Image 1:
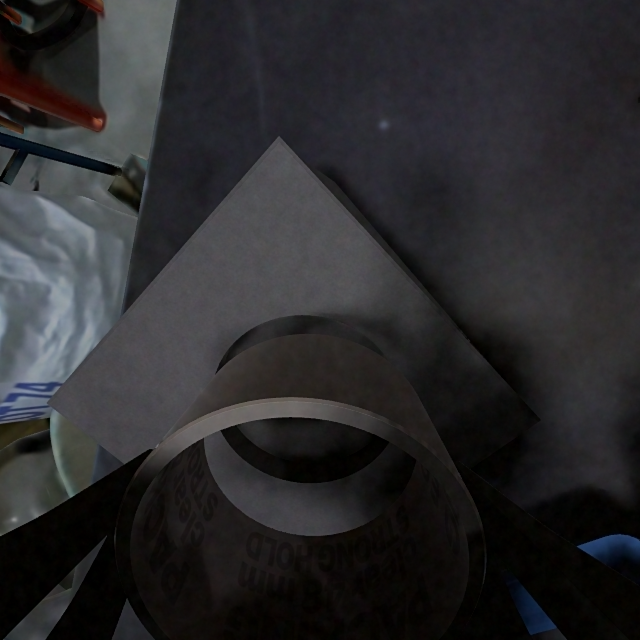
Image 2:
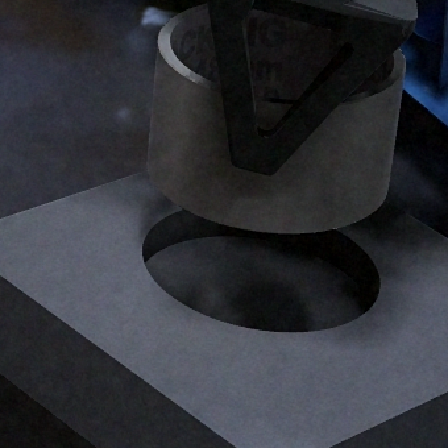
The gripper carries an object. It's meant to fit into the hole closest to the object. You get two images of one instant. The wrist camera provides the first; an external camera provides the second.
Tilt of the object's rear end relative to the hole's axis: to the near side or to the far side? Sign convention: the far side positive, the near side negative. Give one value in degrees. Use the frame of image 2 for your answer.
0.7
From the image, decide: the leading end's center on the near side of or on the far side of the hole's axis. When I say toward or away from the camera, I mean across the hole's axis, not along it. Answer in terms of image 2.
far side
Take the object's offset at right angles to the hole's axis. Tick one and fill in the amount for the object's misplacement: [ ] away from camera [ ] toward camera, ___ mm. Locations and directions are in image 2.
Away from camera, 4.5 mm
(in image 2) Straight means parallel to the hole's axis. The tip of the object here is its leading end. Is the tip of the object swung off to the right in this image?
Yes.
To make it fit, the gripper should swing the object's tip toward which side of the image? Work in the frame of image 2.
Left
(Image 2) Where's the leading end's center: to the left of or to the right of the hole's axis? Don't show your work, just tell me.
left
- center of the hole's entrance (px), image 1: (305, 405)
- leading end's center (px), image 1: (310, 447)
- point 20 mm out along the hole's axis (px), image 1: (300, 431)
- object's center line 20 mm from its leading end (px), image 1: (306, 485)
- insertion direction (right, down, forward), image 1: [0.05, -0.29, 0.96]
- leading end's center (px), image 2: (267, 174)
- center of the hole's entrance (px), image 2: (261, 265)
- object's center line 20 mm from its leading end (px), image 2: (273, 123)
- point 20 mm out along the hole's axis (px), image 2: (271, 216)
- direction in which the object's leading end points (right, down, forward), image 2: [-0.11, 0.87, 0.48]
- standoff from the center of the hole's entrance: 33.9 mm
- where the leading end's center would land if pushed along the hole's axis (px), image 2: (252, 256)
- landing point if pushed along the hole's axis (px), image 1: (315, 399)
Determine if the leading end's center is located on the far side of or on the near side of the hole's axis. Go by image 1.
near side
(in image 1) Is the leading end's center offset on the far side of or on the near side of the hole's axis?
near side
